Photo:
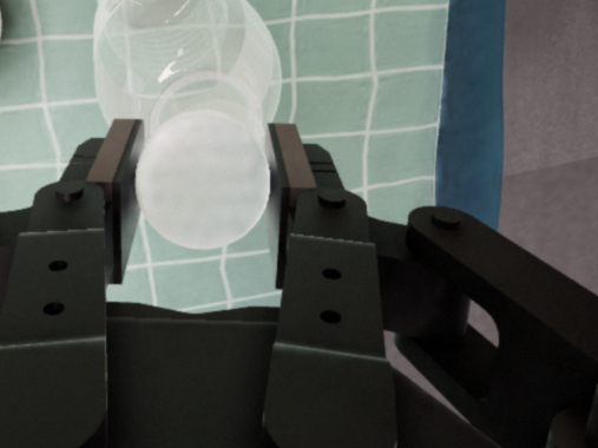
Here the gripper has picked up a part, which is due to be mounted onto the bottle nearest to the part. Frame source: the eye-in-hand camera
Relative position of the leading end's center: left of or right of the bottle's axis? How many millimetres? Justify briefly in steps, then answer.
Leading end at [203, 172], bottle at [215, 147]
Gap along the axis ≈ 8.0 mm
Pushed straight on, it lands at [198, 157]
Its miss has a component of 19.0 px left
Scale that way ≈ 4.0 px/mm
Offset = 19.0 / 4.0 = 4.8 mm
Answer: Left, 4.8 mm
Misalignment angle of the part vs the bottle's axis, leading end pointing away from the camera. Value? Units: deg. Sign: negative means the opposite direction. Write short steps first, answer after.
Leading end at [203, 172]
10 mm back along its center line: [202, 180]
If it were straight, that would be at [209, 193]
The difference has a component of 13.5 px closer to the camera
At about 3.86 px/mm, that's 13.5 / 3.86 = 3.5 mm
Its rear end leans asin(3.5 / 10) = 20° that way, so its leading end points farther from the camera
Answer: +20
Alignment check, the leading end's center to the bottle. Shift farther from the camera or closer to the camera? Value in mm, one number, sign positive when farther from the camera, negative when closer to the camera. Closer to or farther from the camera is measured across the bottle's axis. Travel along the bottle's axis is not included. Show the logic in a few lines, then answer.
Leading end at [203, 172], bottle at [215, 147]
Gap along the axis ≈ 8.0 mm
Pushed straight on, it lands at [198, 157]
Its miss has a component of 3.3 px farther from the camera
Scale that way ≈ 3.54 px/mm
Offset = 3.3 / 3.54 = 0.9 mm
Answer: -0.9
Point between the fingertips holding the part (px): [204, 169]
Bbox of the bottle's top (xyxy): [163, 99, 266, 193]
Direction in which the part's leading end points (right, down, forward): [0.00, -0.03, 1.00]
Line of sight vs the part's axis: 10°
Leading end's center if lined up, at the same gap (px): [220, 162]
